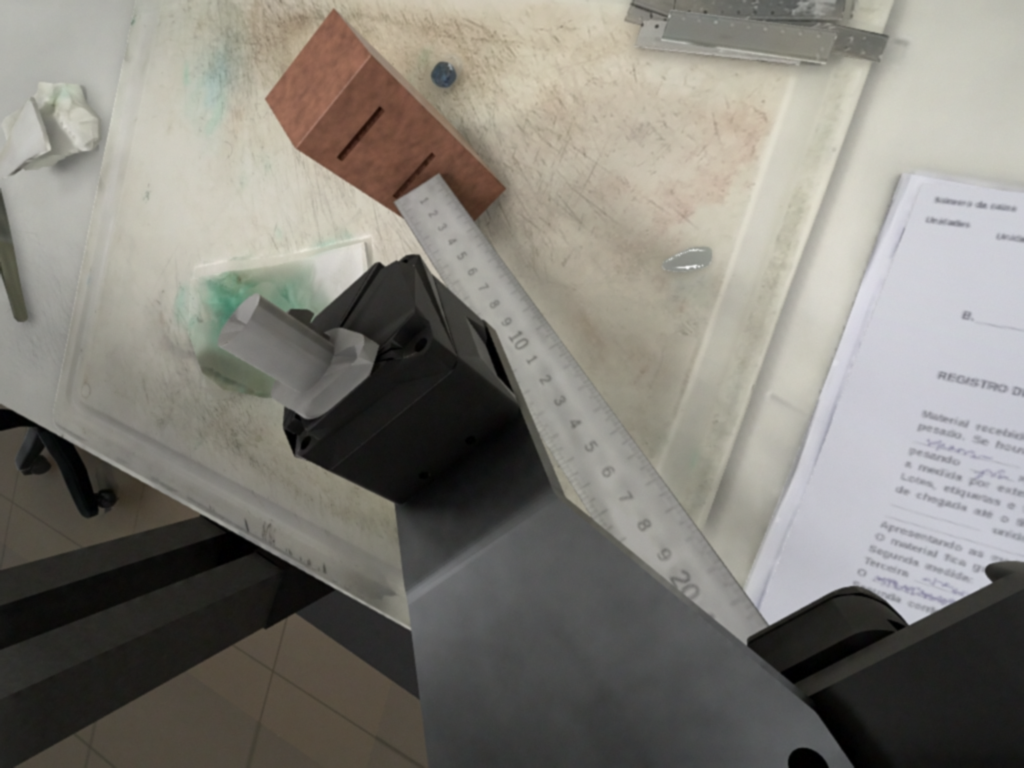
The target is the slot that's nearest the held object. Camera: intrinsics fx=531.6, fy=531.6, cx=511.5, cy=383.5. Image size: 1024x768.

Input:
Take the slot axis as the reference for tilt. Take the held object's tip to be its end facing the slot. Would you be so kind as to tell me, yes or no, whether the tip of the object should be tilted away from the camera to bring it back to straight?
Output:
No

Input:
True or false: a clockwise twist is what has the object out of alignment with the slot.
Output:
True

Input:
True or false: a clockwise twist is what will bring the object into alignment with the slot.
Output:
False

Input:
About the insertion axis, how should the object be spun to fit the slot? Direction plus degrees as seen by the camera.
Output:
CCW 18.4°

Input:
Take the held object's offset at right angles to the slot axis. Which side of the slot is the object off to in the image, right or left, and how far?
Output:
Left, 2.3 mm

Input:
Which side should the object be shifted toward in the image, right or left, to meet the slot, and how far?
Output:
Right, 2.3 mm

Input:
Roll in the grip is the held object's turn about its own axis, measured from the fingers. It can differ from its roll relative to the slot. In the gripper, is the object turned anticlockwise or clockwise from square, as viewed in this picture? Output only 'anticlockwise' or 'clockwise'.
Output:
clockwise
